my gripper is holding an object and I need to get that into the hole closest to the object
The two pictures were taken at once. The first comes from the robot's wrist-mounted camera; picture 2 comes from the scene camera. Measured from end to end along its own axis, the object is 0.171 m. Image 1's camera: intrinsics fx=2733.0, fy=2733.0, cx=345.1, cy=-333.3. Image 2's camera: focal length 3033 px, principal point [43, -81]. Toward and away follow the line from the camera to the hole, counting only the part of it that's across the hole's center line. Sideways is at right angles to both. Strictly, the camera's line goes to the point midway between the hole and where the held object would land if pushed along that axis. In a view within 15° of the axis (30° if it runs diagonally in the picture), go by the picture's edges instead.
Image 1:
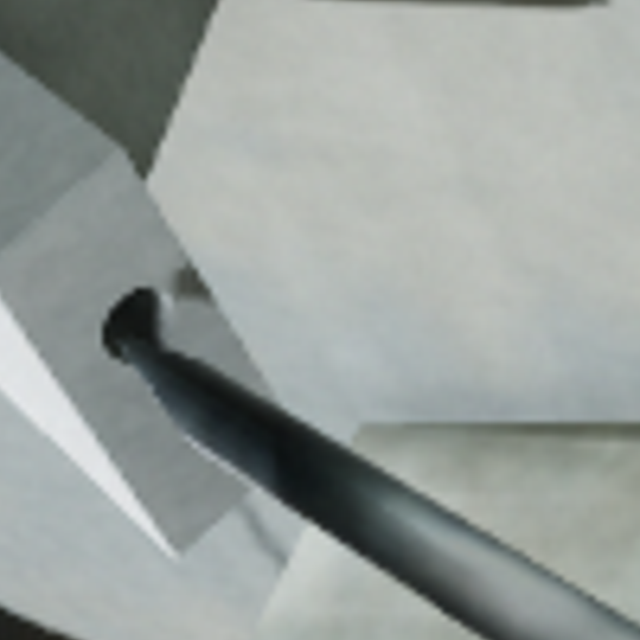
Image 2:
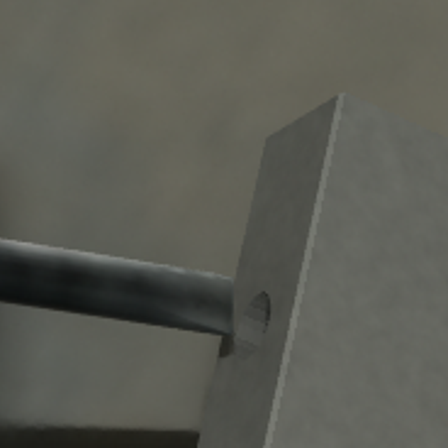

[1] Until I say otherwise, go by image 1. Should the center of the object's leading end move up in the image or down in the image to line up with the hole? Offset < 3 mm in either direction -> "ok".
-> ok
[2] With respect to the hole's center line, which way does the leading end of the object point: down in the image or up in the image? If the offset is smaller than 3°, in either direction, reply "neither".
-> Down
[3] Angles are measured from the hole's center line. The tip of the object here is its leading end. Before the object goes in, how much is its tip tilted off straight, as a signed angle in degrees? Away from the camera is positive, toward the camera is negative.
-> +11°
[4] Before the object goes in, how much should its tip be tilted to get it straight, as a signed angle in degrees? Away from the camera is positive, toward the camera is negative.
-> -11°
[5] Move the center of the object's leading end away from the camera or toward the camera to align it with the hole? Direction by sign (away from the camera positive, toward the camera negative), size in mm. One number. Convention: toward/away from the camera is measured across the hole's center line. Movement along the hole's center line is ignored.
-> +0.4
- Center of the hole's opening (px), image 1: [138, 326]
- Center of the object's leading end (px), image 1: [140, 364]
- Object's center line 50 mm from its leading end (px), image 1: [482, 585]
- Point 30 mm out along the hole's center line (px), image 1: [347, 508]
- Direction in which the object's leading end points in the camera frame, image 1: [-0.51, -0.07, 0.86]
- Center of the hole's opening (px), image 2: [253, 326]
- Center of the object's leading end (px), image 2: [232, 307]
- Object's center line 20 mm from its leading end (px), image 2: [38, 273]
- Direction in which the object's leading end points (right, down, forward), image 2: [0.92, 0.20, 0.34]
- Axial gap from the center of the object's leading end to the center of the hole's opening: 3.5 mm
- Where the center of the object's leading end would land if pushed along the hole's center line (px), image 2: [264, 320]
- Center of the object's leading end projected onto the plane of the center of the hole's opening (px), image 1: [118, 344]
